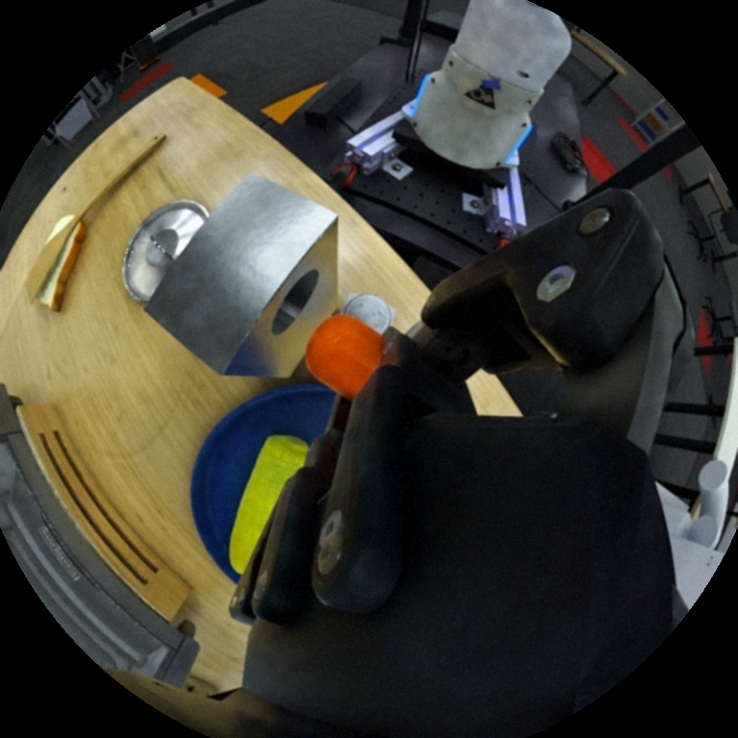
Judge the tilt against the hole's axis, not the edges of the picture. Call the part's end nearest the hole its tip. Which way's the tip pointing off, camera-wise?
Toward the camera.
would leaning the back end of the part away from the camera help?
no
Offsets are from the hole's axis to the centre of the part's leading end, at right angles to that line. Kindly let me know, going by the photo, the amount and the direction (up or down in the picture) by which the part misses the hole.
Down, 6.8 mm
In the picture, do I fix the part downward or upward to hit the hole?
Fix it upward in the picture.
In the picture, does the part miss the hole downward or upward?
It misses downward in the picture.
